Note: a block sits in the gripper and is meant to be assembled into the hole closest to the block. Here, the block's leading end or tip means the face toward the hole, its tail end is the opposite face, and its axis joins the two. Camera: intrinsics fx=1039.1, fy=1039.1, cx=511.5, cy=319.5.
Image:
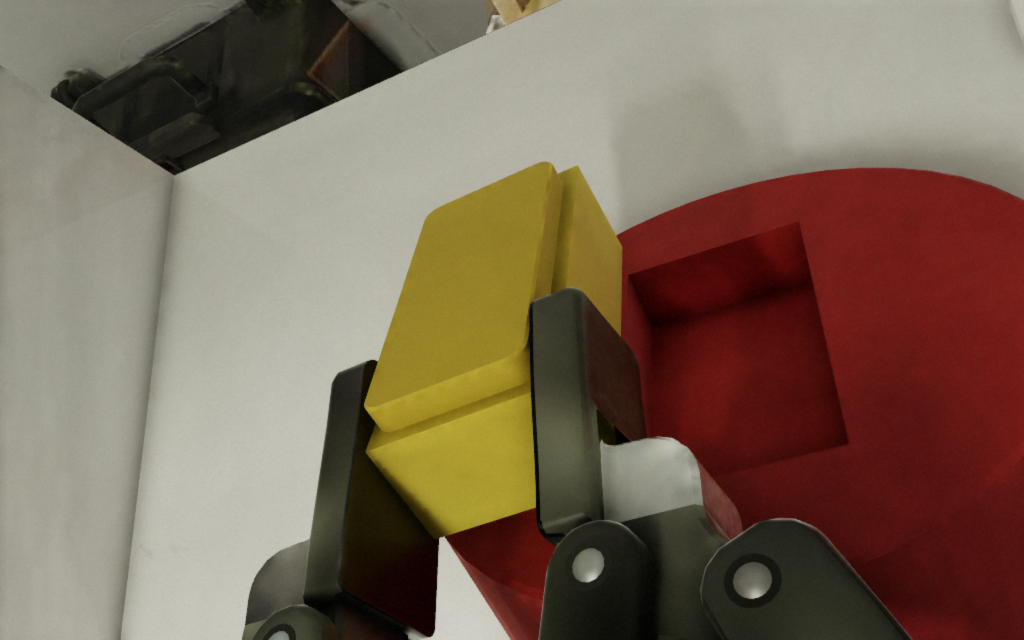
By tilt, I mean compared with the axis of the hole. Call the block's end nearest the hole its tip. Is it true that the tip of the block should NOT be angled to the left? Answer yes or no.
no

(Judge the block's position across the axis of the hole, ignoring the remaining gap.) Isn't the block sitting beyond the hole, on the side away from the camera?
No

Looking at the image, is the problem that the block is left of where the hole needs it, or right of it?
It's left of it.

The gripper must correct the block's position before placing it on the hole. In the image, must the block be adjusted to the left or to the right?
To the right

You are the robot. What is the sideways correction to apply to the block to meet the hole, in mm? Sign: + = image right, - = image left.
+31.2 mm
